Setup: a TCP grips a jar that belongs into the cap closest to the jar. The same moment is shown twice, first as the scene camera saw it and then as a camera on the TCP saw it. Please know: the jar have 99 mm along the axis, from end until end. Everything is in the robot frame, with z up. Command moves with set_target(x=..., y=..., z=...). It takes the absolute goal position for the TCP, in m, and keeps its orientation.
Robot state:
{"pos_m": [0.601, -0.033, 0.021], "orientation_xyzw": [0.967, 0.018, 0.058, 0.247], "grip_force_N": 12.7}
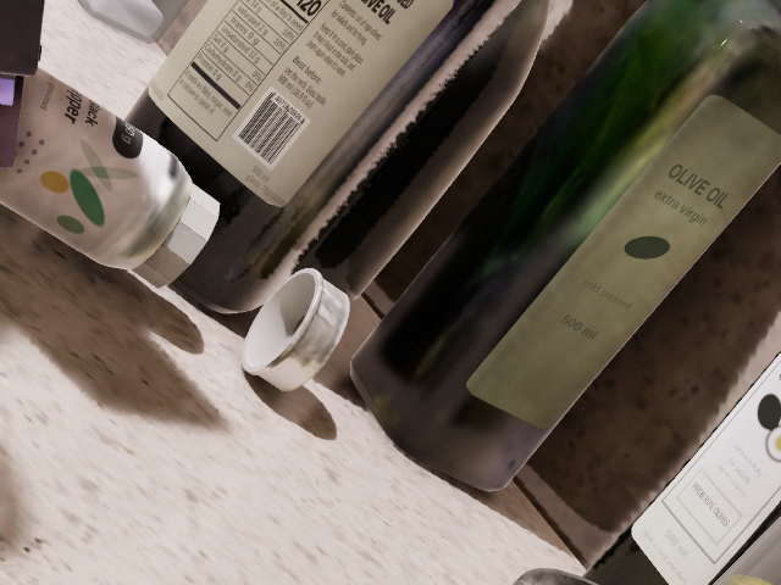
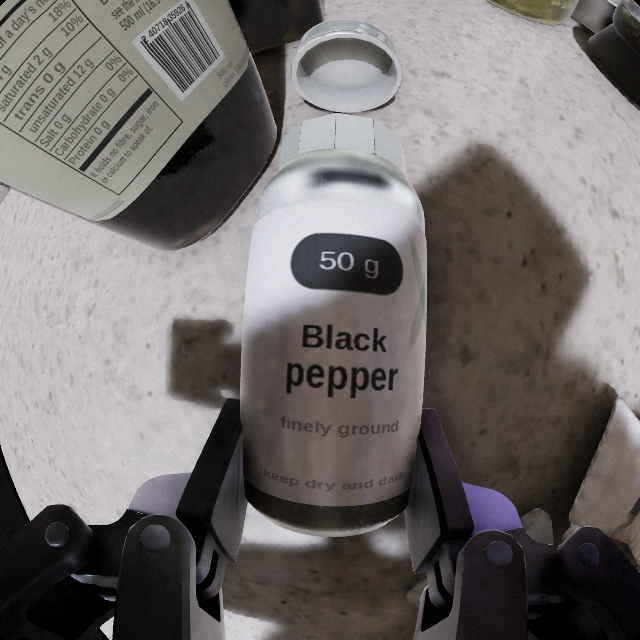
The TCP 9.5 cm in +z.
set_target(x=0.601, y=-0.033, z=0.116)
